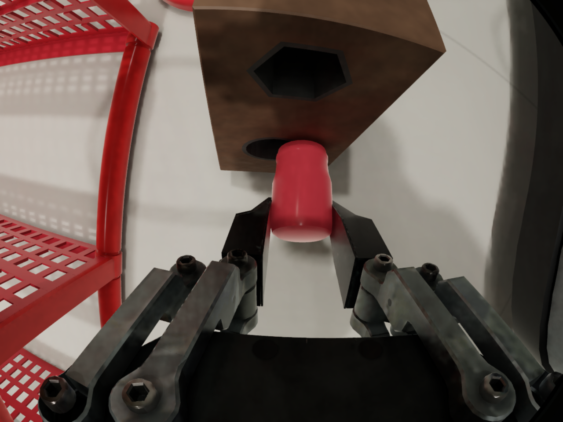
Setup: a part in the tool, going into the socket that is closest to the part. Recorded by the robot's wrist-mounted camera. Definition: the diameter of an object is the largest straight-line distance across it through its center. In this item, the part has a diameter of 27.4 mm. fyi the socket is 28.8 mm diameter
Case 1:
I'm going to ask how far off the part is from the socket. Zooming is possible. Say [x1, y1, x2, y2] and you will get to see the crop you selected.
[180, 130, 380, 330]
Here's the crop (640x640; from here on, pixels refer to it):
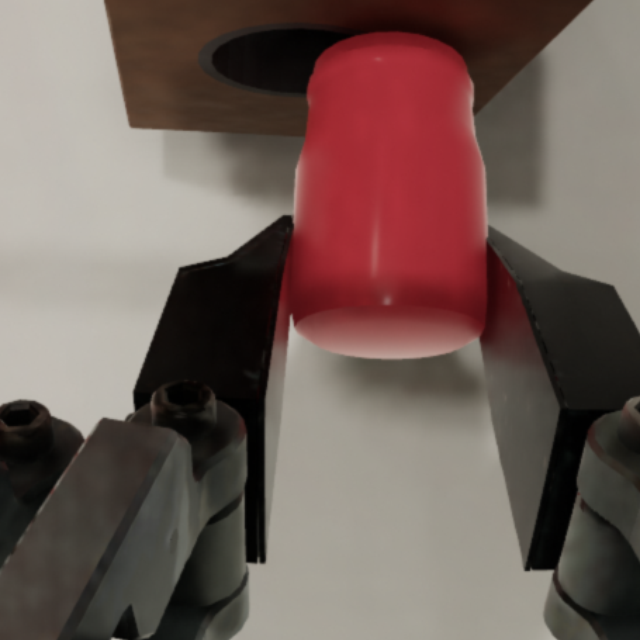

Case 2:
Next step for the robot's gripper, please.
Swing the part's back end 10 degrees away from the viewer, pivoting on its leading end. Shift the part 14 mm to the left and 5 mm away from the viewer. Then push it straight in.
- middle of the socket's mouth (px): (302, 64)
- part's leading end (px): (390, 73)
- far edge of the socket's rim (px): (305, 93)
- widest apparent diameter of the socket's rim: 181 px
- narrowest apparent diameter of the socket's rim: 65 px
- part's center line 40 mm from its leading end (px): (389, 327)
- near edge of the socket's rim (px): (298, 28)
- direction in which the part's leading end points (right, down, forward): [0.03, -0.94, 0.33]
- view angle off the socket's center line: 69 degrees
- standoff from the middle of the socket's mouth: 3 mm
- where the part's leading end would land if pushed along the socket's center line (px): (390, 54)
